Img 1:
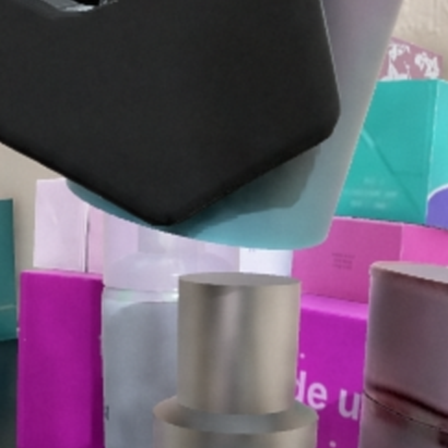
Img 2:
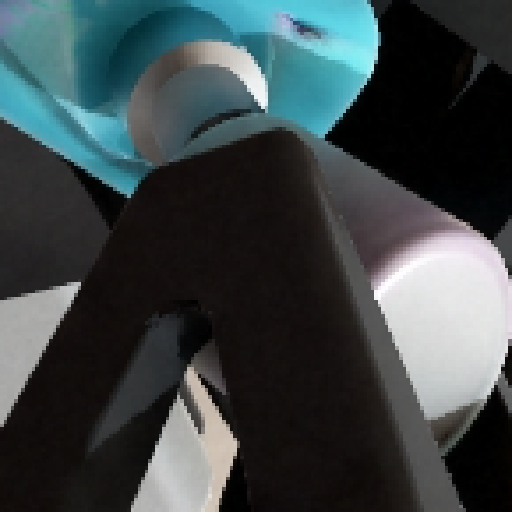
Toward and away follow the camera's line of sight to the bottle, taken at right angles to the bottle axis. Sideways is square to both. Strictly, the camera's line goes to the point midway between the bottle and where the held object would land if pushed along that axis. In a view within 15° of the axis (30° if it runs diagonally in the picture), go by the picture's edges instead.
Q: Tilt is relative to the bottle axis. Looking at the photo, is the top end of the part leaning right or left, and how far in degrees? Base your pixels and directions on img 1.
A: Right, 12.4°
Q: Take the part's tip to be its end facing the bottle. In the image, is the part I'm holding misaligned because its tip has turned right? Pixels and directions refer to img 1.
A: No
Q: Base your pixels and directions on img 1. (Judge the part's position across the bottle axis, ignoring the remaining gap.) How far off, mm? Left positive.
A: 3.4 mm
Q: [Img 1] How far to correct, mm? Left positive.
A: -3.4 mm
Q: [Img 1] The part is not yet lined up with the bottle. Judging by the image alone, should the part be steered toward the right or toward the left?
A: Toward the right
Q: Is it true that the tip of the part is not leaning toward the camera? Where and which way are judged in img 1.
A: Yes
